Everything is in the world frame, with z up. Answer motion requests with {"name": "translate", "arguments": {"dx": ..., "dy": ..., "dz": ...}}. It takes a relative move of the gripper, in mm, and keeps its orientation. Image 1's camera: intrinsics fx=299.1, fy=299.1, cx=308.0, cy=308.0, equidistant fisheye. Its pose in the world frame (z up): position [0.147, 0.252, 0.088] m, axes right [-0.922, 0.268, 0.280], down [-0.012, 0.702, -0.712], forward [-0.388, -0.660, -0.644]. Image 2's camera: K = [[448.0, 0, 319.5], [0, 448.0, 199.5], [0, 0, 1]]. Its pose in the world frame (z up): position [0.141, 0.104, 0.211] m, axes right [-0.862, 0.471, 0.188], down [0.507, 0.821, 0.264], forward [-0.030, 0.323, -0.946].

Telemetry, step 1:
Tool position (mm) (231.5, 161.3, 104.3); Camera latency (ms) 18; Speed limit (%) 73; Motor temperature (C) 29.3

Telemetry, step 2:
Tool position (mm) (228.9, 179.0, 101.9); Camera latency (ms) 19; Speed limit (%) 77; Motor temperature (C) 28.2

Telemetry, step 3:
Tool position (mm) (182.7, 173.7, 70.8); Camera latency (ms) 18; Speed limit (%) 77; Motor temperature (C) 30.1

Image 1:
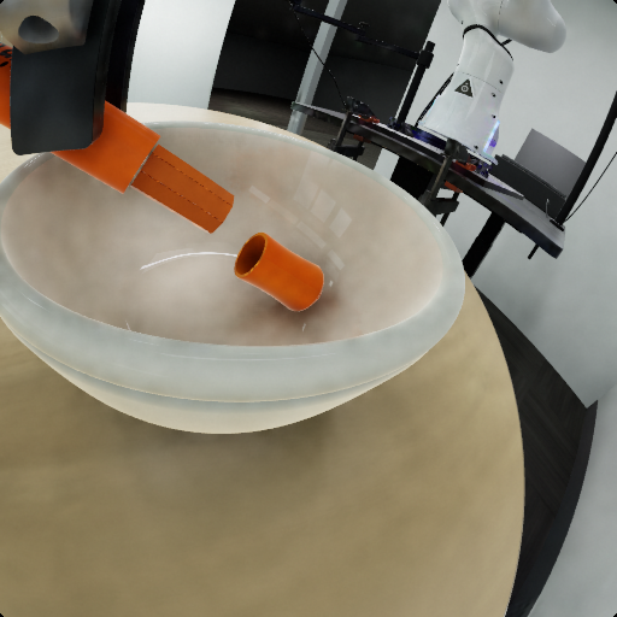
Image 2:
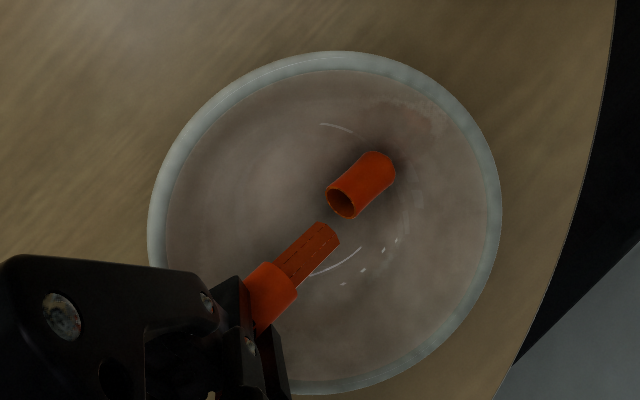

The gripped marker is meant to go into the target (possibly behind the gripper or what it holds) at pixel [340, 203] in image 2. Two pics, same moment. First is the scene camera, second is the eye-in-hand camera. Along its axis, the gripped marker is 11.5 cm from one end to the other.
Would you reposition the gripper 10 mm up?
{"name": "translate", "arguments": {"dx": 0.0, "dy": 0.0, "dz": 10.0}}
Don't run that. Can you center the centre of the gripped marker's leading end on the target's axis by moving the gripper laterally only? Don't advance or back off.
{"name": "translate", "arguments": {"dx": 3.6, "dy": -2.8, "dz": -6.3}}
